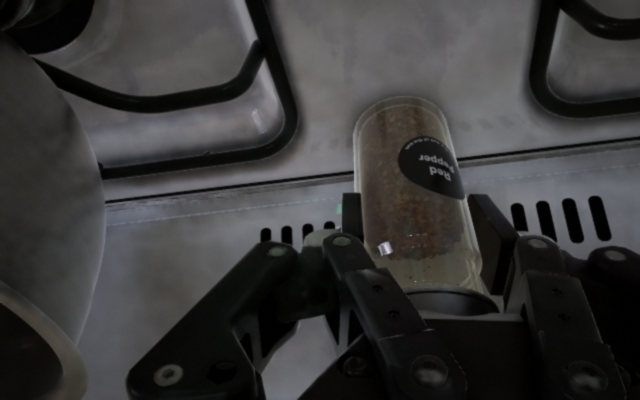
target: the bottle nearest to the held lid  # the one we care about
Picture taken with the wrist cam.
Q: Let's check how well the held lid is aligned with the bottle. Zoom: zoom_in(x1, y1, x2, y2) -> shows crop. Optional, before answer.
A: zoom_in(290, 170, 520, 400)
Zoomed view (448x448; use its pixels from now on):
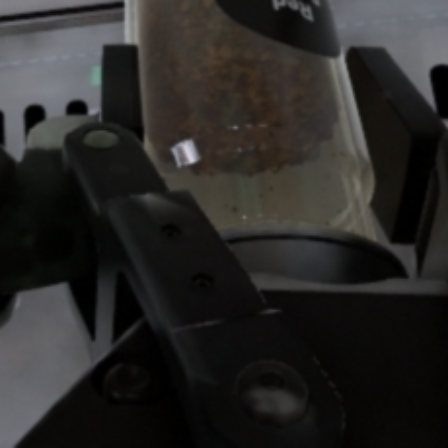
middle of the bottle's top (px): [260, 277]
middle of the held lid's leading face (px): [263, 291]
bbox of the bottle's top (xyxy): [144, 216, 382, 326]
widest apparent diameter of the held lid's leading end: 282 px
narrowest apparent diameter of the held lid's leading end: 124 px
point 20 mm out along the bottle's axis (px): [276, 397]
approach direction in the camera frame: [0.04, -0.75, 0.66]
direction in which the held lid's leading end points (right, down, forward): [0.04, -0.75, 0.66]
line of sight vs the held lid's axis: 64.5°
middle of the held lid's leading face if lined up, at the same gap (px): [261, 286]
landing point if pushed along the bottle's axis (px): [262, 281]
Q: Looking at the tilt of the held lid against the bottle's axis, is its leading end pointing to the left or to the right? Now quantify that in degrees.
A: right, 0.3°
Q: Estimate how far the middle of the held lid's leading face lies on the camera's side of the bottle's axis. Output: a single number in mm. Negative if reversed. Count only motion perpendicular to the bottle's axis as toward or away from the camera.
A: -1.8
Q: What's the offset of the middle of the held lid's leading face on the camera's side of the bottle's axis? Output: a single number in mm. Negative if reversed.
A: -1.8
